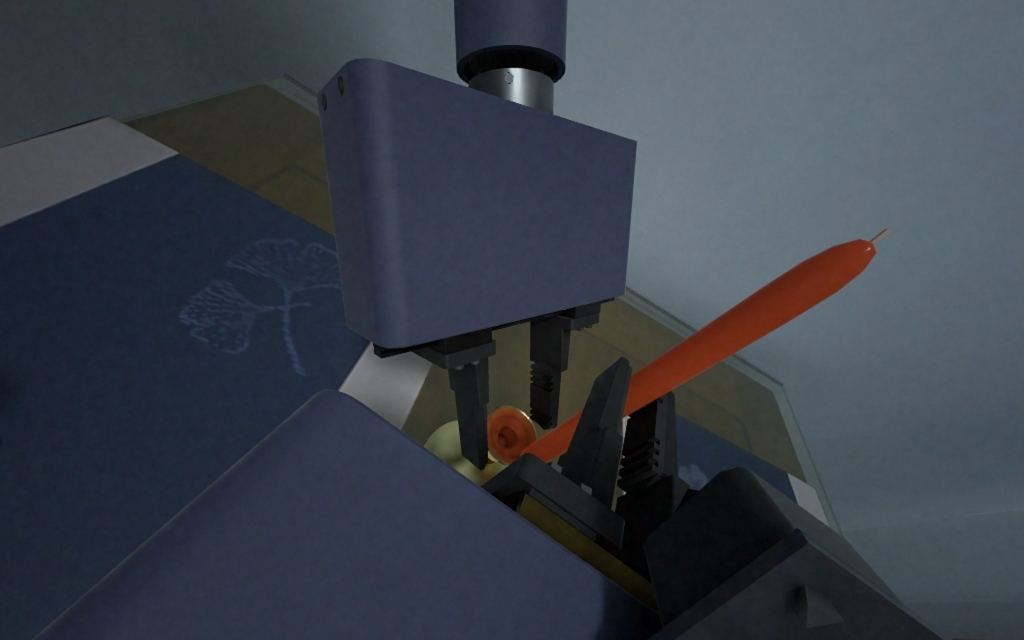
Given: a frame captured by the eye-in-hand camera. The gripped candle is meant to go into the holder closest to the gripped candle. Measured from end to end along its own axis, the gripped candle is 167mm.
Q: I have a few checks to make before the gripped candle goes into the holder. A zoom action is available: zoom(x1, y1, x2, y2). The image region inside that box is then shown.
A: zoom(450, 390, 630, 570)
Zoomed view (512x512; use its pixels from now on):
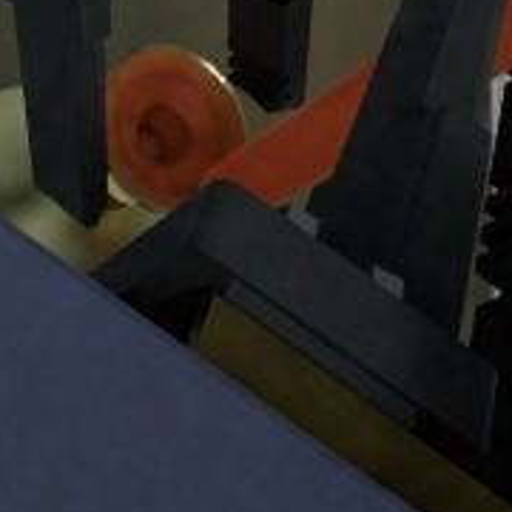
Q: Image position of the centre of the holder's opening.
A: (176, 126)
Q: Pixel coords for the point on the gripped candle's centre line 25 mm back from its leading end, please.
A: (288, 157)
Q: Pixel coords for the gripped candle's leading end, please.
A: (223, 198)
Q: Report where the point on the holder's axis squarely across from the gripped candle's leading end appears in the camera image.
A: (179, 124)
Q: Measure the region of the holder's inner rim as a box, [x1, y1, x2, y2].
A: [105, 52, 242, 206]
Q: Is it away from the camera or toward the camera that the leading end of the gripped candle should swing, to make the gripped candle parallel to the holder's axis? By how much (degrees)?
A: 2° toward
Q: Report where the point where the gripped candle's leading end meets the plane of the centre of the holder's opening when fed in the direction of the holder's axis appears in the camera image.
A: (220, 200)
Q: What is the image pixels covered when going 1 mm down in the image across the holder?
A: 5.2
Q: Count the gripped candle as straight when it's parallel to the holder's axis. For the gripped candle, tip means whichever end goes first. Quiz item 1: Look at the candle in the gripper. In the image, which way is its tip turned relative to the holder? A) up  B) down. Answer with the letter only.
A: B
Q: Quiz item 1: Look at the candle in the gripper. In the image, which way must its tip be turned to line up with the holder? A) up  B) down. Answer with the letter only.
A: A
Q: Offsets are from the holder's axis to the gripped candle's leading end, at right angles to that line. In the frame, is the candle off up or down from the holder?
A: down
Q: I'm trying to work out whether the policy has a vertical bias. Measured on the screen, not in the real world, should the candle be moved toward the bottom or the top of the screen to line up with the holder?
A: Top
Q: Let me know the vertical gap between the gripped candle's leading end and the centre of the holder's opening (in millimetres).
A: 1.3
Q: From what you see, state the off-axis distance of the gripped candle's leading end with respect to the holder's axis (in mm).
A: 16.0
